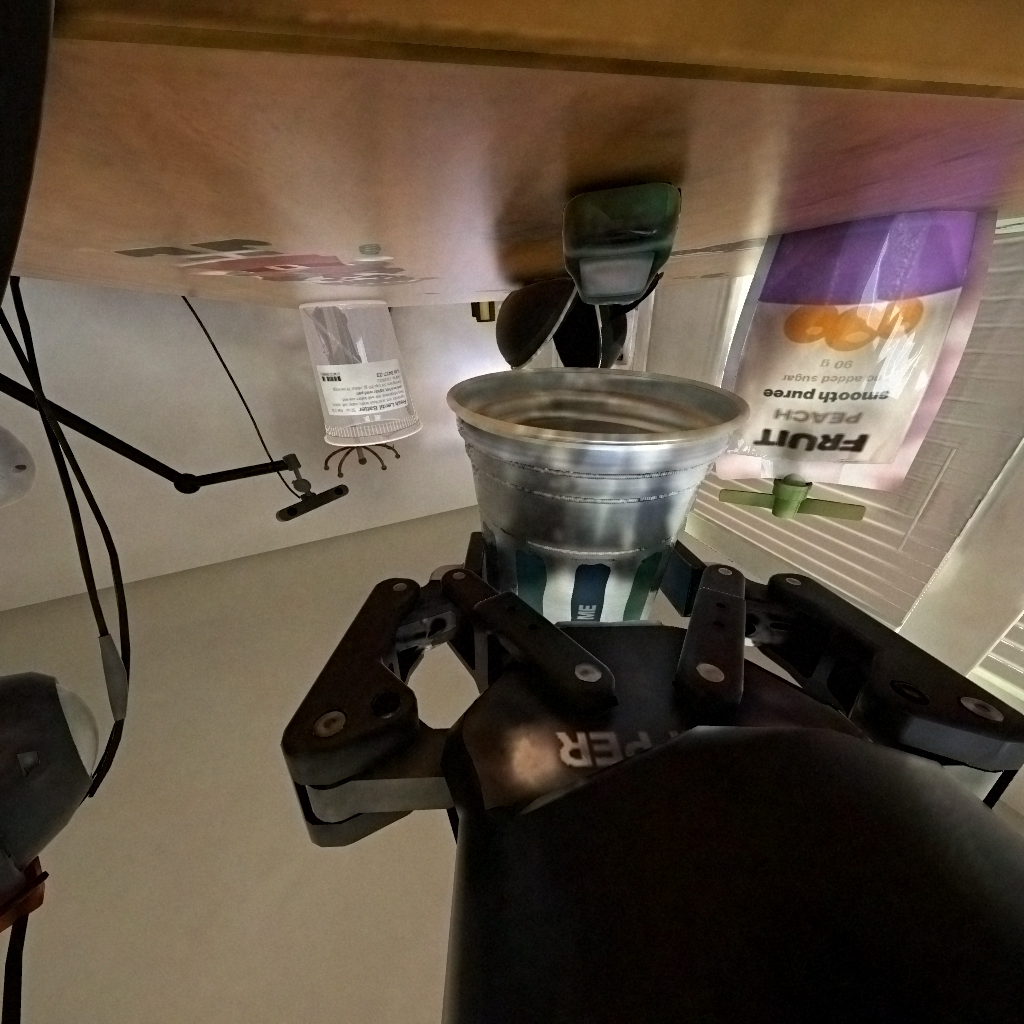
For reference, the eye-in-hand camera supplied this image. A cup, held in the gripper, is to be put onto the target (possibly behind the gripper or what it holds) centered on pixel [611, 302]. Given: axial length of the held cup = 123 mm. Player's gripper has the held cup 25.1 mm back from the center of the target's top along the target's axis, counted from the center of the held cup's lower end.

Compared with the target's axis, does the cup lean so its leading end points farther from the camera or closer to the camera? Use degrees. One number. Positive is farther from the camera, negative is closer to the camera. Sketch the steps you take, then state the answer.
If it were straight, the cup would be seen about 100° from end-on
It's seen about 102° from end-on
Its back end leans 102 - 100 = 2° farther from the camera, so its leading end points closer to the camera
Answer: -2
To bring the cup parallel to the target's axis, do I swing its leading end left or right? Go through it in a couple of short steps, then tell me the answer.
Leading end at [588, 389]
50 mm back along its center line: [574, 514]
If it were straight, that would be at [583, 516]
The difference has a component of 8.6 px left
At about 2.48 px/mm, that's 8.6 / 2.48 = 3.5 mm
Its back end leans asin(3.5 / 50) = 4° that way, so its leading end points right
Answer: Left
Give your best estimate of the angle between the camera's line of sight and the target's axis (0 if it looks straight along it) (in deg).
89
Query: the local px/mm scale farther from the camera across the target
0.1
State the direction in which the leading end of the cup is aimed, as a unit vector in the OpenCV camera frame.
[0.00, -0.86, -0.51]
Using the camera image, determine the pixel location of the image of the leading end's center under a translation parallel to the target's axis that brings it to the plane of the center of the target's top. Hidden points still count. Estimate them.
[592, 303]
